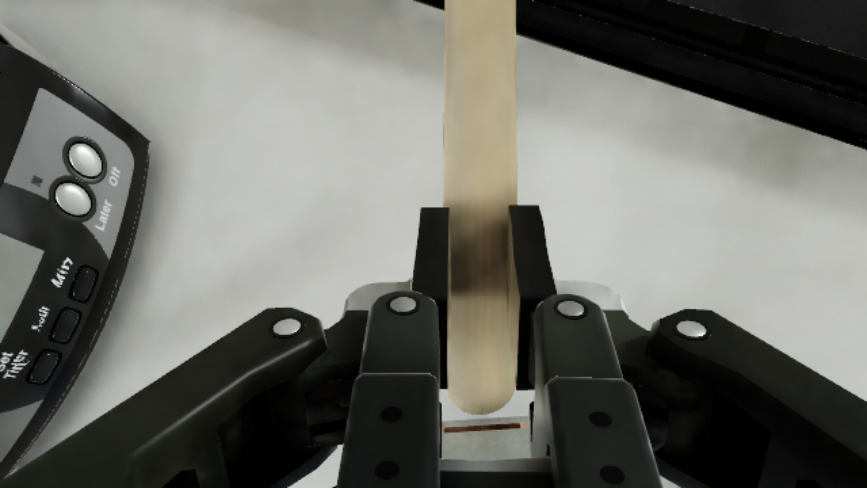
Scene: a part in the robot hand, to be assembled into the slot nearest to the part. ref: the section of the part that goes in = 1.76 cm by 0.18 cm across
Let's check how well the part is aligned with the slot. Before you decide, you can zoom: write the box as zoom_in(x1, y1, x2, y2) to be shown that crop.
zoom_in(260, 138, 610, 488)
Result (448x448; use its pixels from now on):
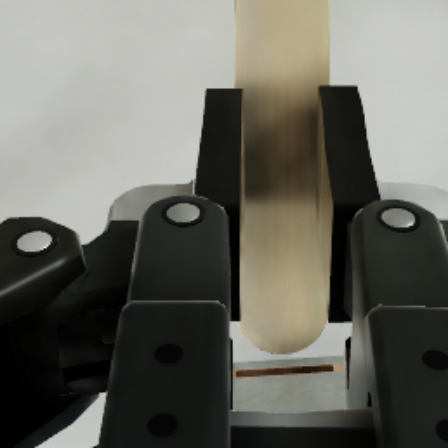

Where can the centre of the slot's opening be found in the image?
(284, 371)

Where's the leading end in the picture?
(281, 352)

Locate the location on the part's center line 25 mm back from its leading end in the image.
(281, 231)

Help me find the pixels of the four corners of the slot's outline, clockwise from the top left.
(235, 370), (332, 364), (334, 371), (235, 377)

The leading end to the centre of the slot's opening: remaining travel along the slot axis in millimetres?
1 mm

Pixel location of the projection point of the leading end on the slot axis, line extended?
(283, 365)

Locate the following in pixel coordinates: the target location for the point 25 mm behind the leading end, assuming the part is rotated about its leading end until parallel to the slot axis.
(272, 231)

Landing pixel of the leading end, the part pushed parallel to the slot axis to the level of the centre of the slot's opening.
(281, 358)

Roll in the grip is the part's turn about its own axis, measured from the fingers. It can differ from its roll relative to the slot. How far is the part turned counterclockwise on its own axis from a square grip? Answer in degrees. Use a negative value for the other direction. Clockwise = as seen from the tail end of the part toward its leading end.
2

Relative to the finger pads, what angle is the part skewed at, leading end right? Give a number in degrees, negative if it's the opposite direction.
0

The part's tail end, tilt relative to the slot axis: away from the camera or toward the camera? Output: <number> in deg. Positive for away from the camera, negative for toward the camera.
-1

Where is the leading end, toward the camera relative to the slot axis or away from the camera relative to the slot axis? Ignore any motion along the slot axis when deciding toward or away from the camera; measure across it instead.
away

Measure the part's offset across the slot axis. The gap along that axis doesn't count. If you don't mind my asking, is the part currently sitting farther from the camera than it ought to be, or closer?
farther
